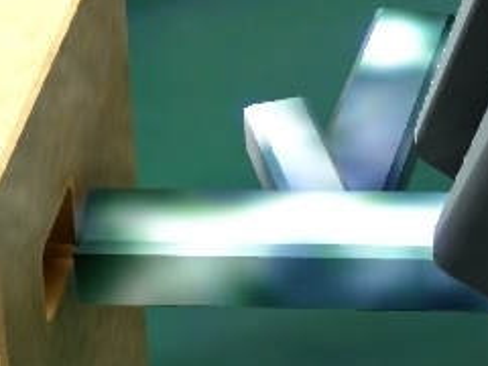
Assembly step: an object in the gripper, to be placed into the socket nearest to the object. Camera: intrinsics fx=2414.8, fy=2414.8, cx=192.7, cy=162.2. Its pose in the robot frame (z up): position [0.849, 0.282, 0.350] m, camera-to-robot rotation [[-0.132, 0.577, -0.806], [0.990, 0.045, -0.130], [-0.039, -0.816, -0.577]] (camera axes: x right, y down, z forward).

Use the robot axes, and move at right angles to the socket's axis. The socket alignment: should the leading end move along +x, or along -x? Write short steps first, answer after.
Move down in the image ≈ 0.9 mm, along [0.62, -0.04, -0.78]
Move farther from the camera ≈ -5.0 mm, along [-0.78, 0.05, -0.62]
x: 0.9 × 0.62 + -5.0 × -0.78 = 4.5 mm
So: +x
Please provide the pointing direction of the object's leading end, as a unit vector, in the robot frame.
[-0.03, -1.00, -0.03]
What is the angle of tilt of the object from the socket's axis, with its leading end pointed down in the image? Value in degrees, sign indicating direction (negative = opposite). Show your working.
Leading end at (81, 245)
20 mm back along its center line: (311, 257)
If it were straight, that would be at (310, 266)
The difference has a component of 9.1 px up in the image
At about 11.82 px/mm, that's 9.1 / 11.82 = 0.8 mm
Its tail end leans asin(0.8 / 20) = 2° that way, so its leading end points down in the image
So: 2
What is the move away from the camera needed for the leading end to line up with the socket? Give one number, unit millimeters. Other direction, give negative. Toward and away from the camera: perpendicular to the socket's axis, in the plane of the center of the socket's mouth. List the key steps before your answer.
Leading end at (81, 245), socket at (59, 253)
Gap along the axis ≈ 0.7 mm
Pushed straight in, it lands at (73, 244)
Its miss has a component of 13.4 px farther from the camera
Scale that way ≈ 2.7 px/mm
Offset = 13.4 / 2.7 = 5.0 mm
So: -5.0
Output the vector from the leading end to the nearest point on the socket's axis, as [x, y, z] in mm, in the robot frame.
[4.4, -0.3, 2.4]
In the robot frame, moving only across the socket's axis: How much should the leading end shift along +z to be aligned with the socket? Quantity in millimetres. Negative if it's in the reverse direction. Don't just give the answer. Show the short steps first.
Move down in the image ≈ 0.9 mm, along [0.62, -0.04, -0.78]
Move farther from the camera ≈ -5.0 mm, along [-0.78, 0.05, -0.62]
z: 0.9 × -0.78 + -5.0 × -0.62 = 2.4 mm
So: 2.4
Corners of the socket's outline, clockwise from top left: (70, 181), (76, 253), (48, 327), (41, 254)
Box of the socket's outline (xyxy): [41, 181, 76, 327]
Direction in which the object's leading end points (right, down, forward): [-0.98, -0.04, 0.17]
